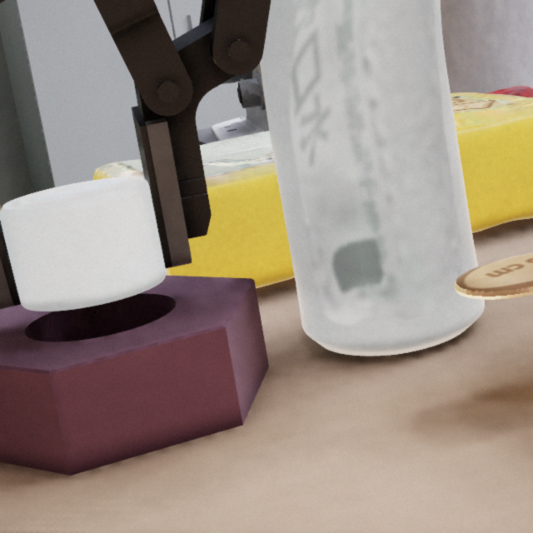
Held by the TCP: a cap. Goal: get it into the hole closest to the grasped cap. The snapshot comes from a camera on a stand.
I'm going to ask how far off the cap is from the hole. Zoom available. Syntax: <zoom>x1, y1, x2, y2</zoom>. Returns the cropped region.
<zoom>0, 130, 260, 390</zoom>
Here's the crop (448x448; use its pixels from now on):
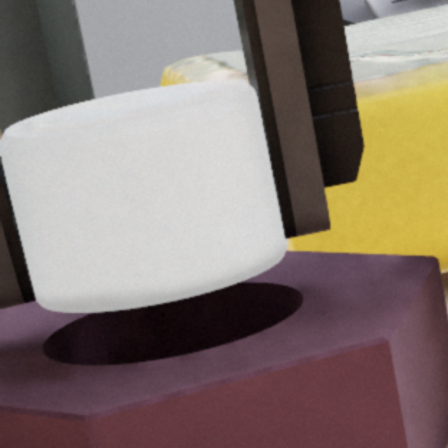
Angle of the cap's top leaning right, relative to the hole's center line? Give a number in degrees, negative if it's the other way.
-0.3
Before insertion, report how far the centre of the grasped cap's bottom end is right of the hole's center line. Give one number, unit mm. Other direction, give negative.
-0.3
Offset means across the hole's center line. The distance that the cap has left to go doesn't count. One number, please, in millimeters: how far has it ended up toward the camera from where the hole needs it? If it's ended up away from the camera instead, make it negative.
+1.6 mm
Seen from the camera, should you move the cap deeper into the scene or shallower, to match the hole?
Deeper
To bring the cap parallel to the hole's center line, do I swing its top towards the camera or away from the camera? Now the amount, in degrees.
towards, 1.0°
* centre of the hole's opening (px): [173, 321]
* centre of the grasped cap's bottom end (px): [162, 275]
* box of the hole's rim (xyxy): [43, 282, 303, 365]
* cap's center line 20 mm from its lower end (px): [134, 141]
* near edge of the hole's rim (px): [180, 355]
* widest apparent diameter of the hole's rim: 266 px
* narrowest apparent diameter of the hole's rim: 65 px
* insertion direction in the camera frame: [0.16, 0.96, 0.23]
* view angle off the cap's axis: 78.1°
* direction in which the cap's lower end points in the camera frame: [0.17, 0.96, 0.21]
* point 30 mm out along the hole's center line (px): [133, 122]
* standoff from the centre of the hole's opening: 7.4 mm
